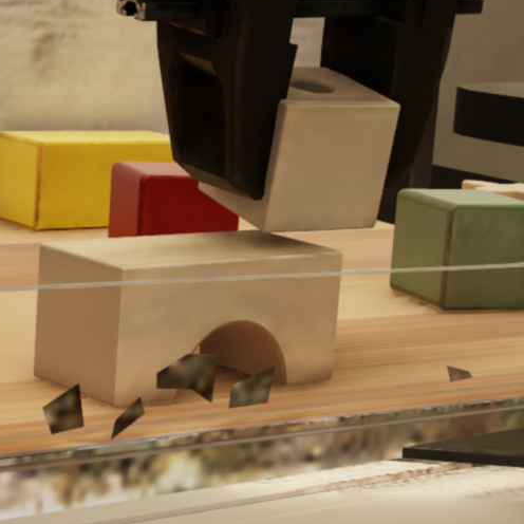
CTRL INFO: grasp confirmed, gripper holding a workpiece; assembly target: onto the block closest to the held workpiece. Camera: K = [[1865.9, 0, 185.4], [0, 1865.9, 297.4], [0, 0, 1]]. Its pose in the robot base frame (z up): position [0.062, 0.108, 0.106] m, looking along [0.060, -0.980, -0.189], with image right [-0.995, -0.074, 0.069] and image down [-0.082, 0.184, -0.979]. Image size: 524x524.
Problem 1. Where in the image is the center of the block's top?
[195, 246]
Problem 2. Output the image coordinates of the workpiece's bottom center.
[285, 209]
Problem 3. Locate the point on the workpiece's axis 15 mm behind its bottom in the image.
[297, 145]
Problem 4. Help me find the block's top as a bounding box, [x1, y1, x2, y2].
[37, 228, 346, 266]
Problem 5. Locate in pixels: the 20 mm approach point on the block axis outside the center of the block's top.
[201, 152]
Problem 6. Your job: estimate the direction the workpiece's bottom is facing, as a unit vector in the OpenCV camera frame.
[-0.15, 0.92, 0.35]
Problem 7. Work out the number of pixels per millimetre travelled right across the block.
4.7
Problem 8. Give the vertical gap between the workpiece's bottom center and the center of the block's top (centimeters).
0.60
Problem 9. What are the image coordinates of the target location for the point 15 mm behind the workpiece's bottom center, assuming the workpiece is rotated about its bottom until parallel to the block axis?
[290, 142]
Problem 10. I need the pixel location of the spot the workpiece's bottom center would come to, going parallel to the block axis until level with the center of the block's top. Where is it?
[283, 235]
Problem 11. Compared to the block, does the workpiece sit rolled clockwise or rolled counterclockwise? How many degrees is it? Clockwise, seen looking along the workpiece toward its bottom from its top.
8 degrees clockwise
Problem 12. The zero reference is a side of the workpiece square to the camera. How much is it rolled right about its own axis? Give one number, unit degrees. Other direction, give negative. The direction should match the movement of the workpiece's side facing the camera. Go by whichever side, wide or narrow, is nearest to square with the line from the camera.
36
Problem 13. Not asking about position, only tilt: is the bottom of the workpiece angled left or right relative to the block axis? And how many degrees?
5 degrees left
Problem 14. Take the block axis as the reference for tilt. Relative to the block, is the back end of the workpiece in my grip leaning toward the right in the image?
Yes
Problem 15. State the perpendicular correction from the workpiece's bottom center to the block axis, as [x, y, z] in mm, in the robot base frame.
[18.2, 24.8, 0.0]
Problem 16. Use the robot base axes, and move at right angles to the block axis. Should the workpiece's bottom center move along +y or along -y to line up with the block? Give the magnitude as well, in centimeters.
2.48 cm +y
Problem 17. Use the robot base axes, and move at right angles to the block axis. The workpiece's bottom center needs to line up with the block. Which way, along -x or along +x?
+x
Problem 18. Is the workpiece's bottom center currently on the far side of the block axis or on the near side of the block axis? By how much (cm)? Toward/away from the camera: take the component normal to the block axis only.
2.42 cm to the far side
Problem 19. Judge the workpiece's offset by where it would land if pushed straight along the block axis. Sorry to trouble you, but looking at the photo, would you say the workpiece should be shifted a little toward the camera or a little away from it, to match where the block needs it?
toward
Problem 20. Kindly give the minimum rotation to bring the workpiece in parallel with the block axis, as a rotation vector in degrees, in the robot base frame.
[9, 6, 0]
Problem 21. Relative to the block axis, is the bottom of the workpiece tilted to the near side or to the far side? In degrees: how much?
10 degrees to the far side
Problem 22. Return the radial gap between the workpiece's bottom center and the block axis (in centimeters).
3.08
